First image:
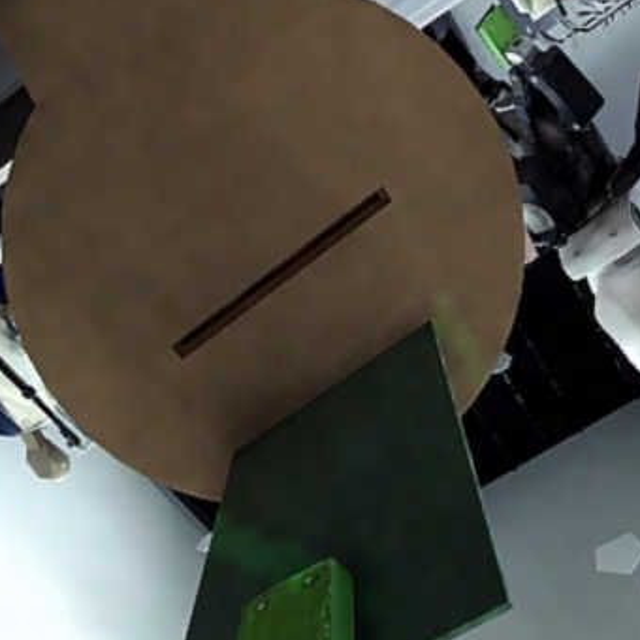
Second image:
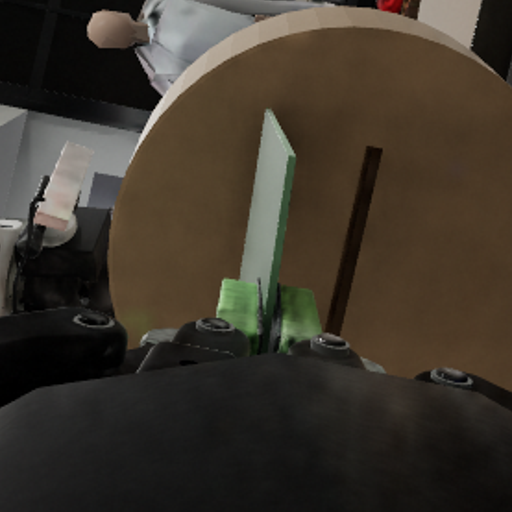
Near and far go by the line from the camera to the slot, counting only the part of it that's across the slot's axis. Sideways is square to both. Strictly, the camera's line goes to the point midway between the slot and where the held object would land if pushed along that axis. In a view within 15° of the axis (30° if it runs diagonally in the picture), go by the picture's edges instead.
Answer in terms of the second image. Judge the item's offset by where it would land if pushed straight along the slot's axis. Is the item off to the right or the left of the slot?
It's off to the left.

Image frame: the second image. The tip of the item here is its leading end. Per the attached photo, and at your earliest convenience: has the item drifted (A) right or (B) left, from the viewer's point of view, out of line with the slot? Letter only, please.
B

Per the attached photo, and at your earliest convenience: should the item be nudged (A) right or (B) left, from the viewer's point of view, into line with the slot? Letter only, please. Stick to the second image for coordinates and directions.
A

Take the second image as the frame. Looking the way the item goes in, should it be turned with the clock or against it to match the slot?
With it

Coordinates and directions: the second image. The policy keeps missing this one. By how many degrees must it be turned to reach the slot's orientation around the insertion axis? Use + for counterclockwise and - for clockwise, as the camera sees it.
-3°

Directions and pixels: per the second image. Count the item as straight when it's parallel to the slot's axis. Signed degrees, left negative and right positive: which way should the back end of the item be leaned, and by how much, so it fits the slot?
-3°

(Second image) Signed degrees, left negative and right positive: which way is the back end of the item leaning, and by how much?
+3°

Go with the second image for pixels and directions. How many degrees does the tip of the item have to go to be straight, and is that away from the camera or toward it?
14°, toward the camera

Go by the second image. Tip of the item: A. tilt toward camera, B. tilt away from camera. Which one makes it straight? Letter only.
A

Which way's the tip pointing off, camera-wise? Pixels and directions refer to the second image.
Away from the camera.

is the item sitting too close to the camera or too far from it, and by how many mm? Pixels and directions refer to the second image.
too close to the camera, 21 mm

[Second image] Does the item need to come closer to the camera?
No.

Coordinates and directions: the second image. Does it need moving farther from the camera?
Yes.
